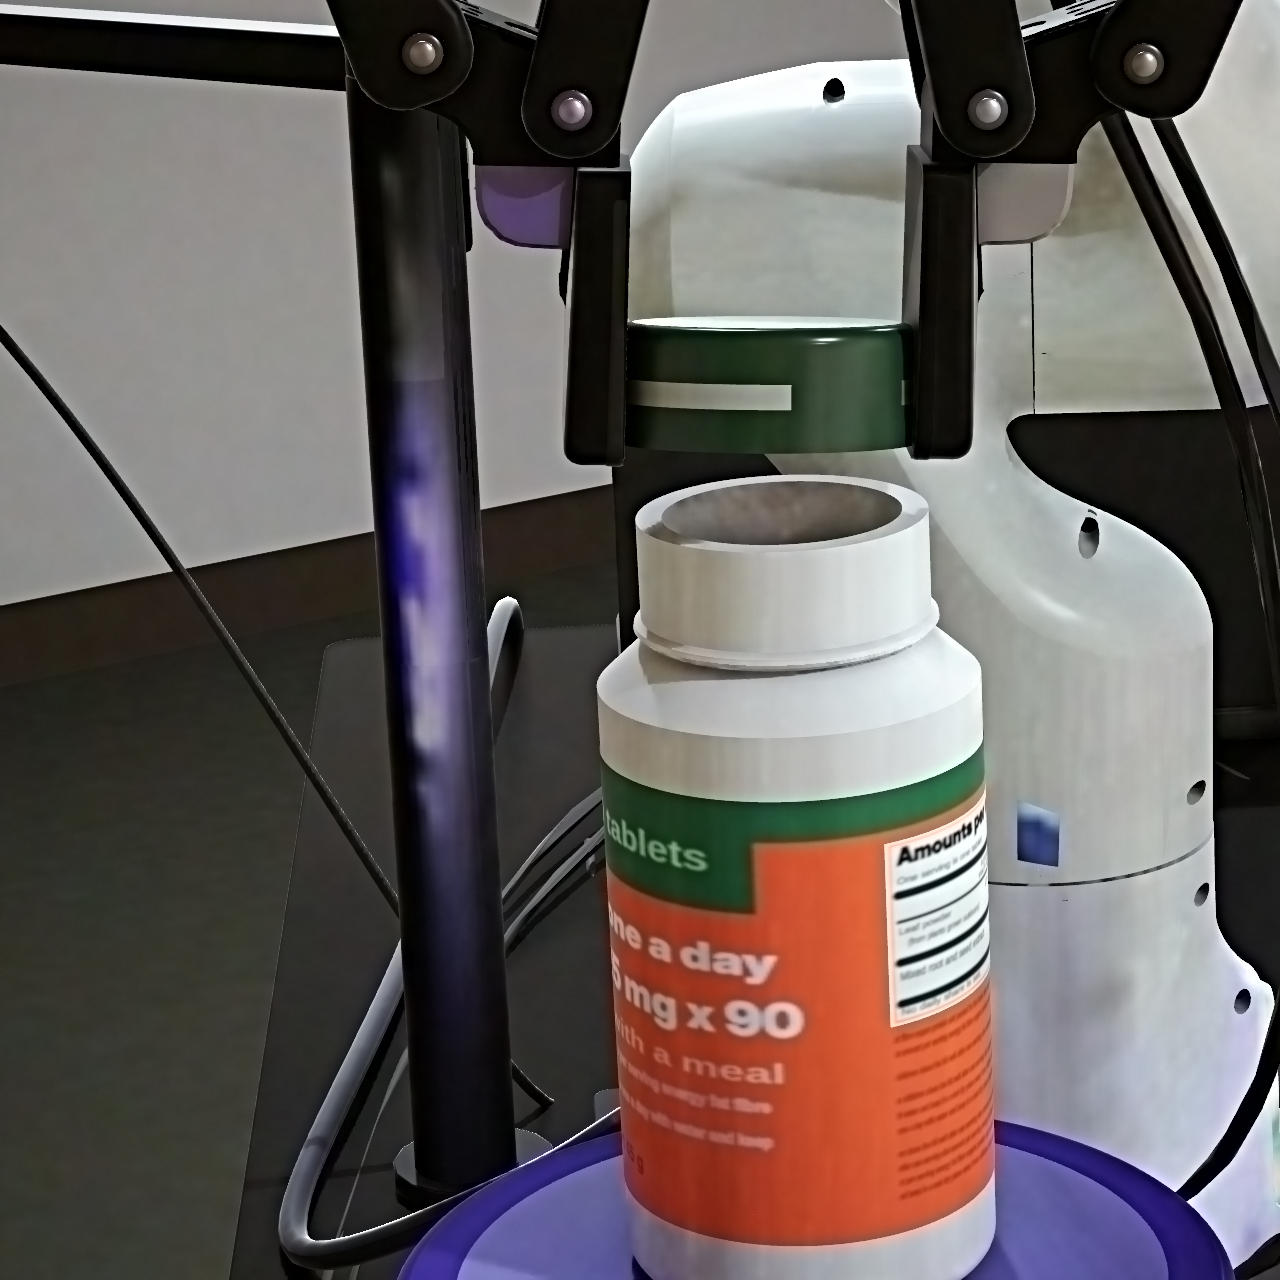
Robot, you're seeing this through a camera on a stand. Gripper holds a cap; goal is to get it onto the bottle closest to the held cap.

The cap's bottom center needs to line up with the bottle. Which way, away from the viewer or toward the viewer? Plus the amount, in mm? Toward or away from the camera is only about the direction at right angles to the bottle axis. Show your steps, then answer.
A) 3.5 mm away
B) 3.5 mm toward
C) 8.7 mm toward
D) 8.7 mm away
Bottom at [765, 441], bottle at [781, 512]
Gap along the axis ≈ 10.3 mm
Pushed straight on, it lands at [769, 519]
Its miss has a component of 7.2 px toward the viewer
Scale that way ≈ 2.05 px/mm
Offset = 7.2 / 2.05 = 3.5 mm
Answer: A
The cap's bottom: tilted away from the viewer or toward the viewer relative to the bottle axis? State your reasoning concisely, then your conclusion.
Bottom at [765, 441]
10 mm back along its center line: [766, 362]
If it were straight, that would be at [762, 364]
The difference has a component of 3.0 px away from the viewer
At about 1.78 px/mm, that's 3.0 / 1.78 = 1.7 mm
Its tail end leans asin(1.7 / 10) = 10° that way, so its bottom points toward the viewer
Answer: Toward
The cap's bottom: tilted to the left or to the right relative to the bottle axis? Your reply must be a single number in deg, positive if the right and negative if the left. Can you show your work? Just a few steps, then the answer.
Bottom at [765, 441]
10 mm back along its center line: [766, 362]
If it were straight, that would be at [762, 364]
The difference has a component of 3.8 px to the right
At about 7.92 px/mm, that's 3.8 / 7.92 = 0.5 mm
Its tail end leans asin(0.5 / 10) = 3° that way, so its bottom points to the left
Answer: -3
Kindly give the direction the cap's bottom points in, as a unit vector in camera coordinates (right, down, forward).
[0.00, 0.99, 0.13]
